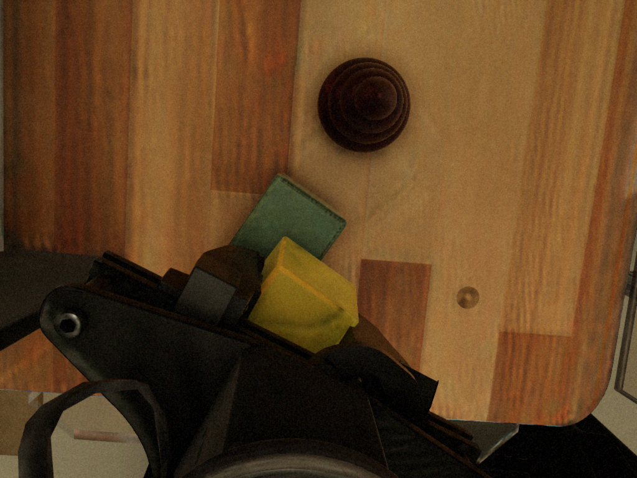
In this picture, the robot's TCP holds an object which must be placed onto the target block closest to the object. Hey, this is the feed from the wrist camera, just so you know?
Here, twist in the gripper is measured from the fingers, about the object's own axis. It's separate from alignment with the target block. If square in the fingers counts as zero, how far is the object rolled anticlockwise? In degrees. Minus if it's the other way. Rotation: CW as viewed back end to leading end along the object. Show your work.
Across its leading end, its midline runs from (257, 268) to (329, 318)
Square in the fingers, that would run from (254, 273) to (332, 313)
So it's rolled about 8° clockwise
Answer: -8

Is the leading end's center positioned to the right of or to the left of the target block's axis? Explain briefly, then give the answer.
Leading end at (294, 293), target block at (262, 271)
Gap along the axis ≈ 11.6 mm
Pushed straight on, it lands at (294, 285)
Its miss has a component of 32.2 px to the right
Scale that way ≈ 2.9 px/mm
Offset = 32.2 / 2.9 = 11.1 mm
Answer: Right

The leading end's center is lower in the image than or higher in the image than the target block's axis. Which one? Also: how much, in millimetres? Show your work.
Leading end at (294, 293), target block at (262, 271)
Gap along the axis ≈ 11.6 mm
Pushed straight on, it lands at (294, 285)
Its miss has a component of 14.0 px toward the bottom of the picture
Scale that way ≈ 2.83 px/mm
Offset = 14.0 / 2.83 = 4.9 mm
Answer: 4.9 mm lower

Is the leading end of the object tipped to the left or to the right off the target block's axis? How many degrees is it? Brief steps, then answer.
Leading end at (294, 293)
20 mm back along its center line: (291, 320)
If it were straight, that would be at (293, 311)
The difference has a component of 2.1 px to the left
At about 3.42 px/mm, that's 2.1 / 3.42 = 0.6 mm
Its back end leans asin(0.6 / 20) = 2° that way, so its leading end points to the right
Answer: 2° right

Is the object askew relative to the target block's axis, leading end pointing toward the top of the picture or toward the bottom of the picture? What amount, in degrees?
8° up

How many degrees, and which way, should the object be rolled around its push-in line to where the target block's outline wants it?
2° counterclockwise.

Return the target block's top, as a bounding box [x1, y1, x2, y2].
[176, 173, 348, 365]

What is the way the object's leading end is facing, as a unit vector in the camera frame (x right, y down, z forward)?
[0.00, -0.29, 0.96]

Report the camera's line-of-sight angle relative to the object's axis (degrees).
23
